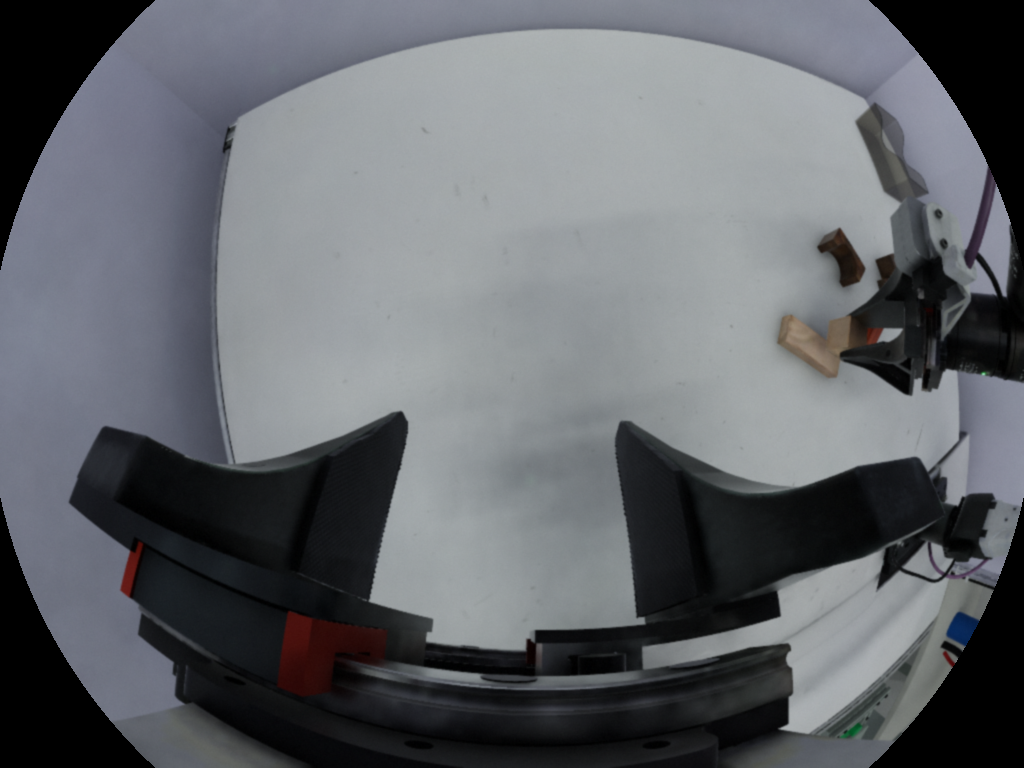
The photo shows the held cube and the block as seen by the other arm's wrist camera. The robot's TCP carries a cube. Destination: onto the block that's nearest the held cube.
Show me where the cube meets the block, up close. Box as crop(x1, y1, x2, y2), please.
crop(740, 260, 880, 400)
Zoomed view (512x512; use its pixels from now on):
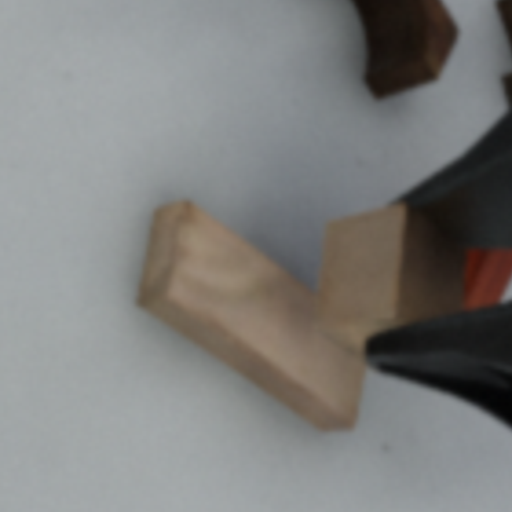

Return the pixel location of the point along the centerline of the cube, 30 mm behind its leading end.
(432, 283)

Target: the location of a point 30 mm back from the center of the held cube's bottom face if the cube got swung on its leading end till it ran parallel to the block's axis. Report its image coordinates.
(434, 283)

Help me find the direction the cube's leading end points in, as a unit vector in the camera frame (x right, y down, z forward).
[0.01, 0.03, 1.00]

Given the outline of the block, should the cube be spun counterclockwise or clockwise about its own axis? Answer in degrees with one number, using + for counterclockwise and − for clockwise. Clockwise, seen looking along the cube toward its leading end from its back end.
-2

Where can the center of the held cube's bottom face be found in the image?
(351, 297)

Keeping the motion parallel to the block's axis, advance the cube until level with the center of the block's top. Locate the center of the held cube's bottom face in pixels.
(268, 311)

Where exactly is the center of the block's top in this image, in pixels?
(279, 318)

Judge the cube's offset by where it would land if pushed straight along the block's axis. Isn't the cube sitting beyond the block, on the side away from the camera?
No

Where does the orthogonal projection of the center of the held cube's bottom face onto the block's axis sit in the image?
(361, 304)

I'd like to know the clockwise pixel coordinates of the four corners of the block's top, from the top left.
(187, 196), (372, 336), (356, 431), (168, 298)
